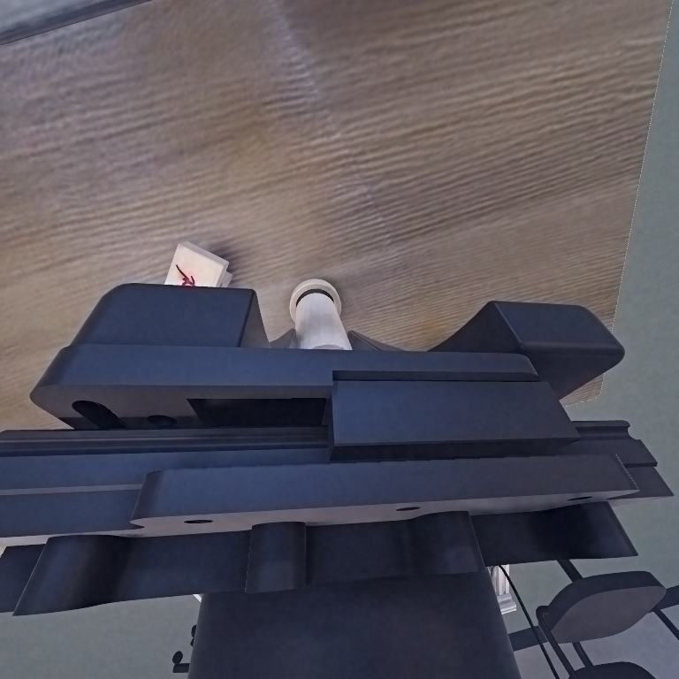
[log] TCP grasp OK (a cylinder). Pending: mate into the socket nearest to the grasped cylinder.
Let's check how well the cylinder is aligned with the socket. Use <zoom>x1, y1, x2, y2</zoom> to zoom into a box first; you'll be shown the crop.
<zoom>250, 260, 360, 370</zoom>
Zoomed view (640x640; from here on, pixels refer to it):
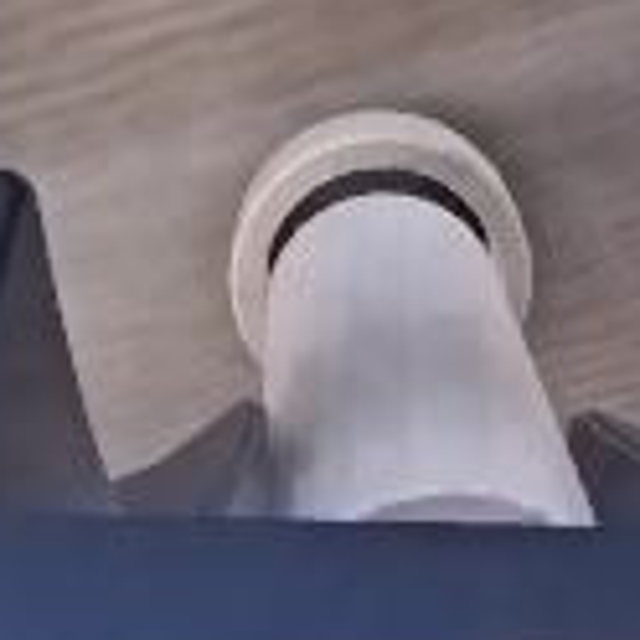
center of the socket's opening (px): [382, 284]
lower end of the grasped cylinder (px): [385, 307]
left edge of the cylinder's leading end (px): [269, 321]
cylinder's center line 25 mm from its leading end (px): [396, 374]
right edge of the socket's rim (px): [502, 270]
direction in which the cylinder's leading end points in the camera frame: [-0.13, -0.40, 0.91]
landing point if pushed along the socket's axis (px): [380, 266]
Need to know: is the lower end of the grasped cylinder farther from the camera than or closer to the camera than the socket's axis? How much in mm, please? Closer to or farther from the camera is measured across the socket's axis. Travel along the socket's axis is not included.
2.5 mm closer
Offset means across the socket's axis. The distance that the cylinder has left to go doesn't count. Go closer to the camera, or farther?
Farther.
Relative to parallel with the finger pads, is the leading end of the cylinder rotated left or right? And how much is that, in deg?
0.5° left
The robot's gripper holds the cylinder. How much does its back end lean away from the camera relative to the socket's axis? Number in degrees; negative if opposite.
-0.9
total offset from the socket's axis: 2.5 mm
